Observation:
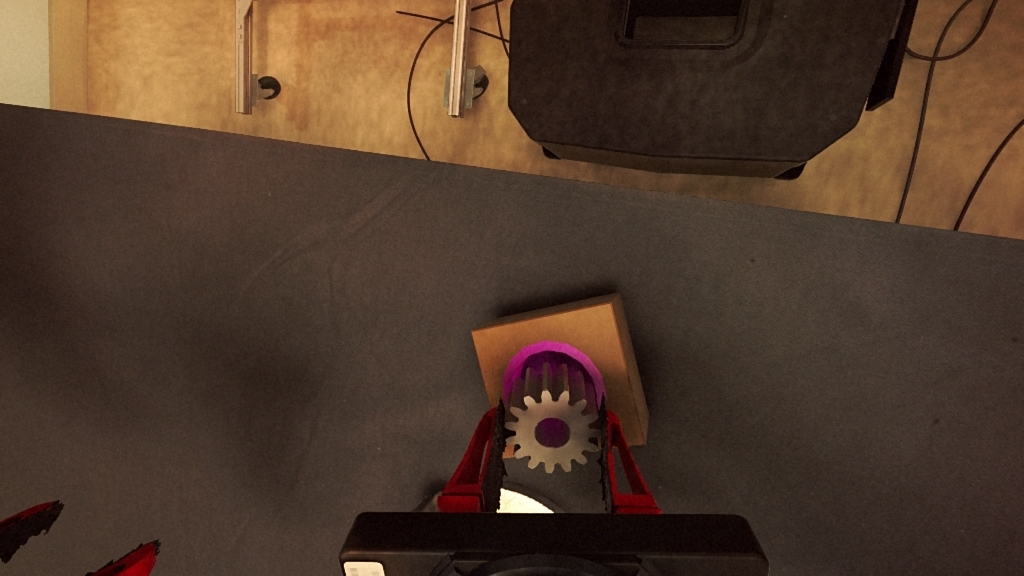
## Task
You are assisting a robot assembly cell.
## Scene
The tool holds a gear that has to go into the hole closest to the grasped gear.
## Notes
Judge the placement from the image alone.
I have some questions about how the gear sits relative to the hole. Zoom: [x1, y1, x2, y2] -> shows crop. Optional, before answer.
[450, 270, 640, 460]
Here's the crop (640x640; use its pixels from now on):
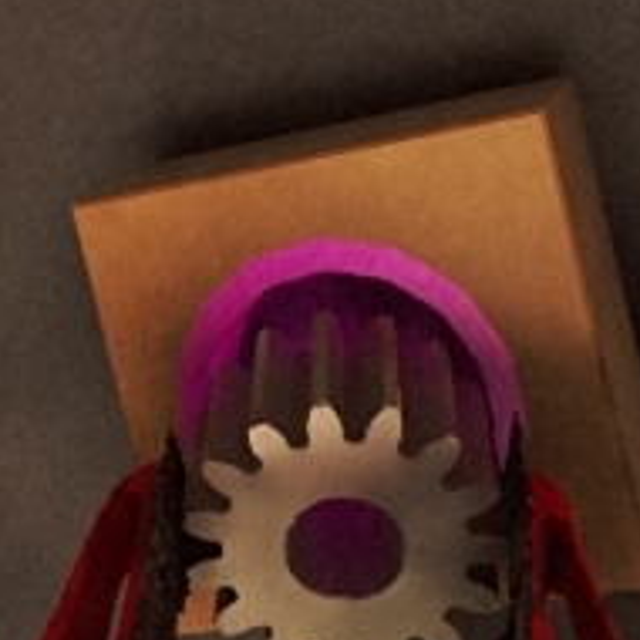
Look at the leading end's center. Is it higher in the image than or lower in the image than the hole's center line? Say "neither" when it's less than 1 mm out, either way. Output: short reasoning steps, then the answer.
Leading end at (343, 442), hole at (345, 415)
Gap along the axis ≈ 10.0 mm
Pushed straight in, it lands at (360, 419)
Its miss has a component of 2.1 px toward the bottom of the picture
Scale that way ≈ 6.46 px/mm
Offset = 2.1 / 6.46 = 0.3 mm
Final answer: neither
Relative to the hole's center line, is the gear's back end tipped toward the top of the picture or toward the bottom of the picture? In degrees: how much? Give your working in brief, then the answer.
Leading end at (343, 442)
20 mm back along its center line: (344, 526)
If it were straight, that would be at (306, 496)
The difference has a component of 28.3 px toward the bottom of the picture
At about 7.35 px/mm, that's 28.3 / 7.35 = 3.9 mm
Its back end leans asin(3.9 / 20) = 11° that way, so its leading end points toward the top of the picture
Final answer: 11° down
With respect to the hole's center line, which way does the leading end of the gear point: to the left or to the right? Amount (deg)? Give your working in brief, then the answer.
Leading end at (343, 442)
20 mm back along its center line: (344, 526)
If it were straight, that would be at (306, 496)
The difference has a component of 36.6 px to the right
At about 7.51 px/mm, that's 36.6 / 7.51 = 4.9 mm
Its back end leans asin(4.9 / 20) = 14° that way, so its leading end points to the left
Final answer: 14° left
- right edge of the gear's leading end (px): (494, 440)
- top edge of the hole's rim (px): (346, 271)
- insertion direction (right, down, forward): [0.33, -0.11, 0.94]
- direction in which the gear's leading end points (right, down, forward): [0.08, -0.30, 0.95]
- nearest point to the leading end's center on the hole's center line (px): (328, 438)
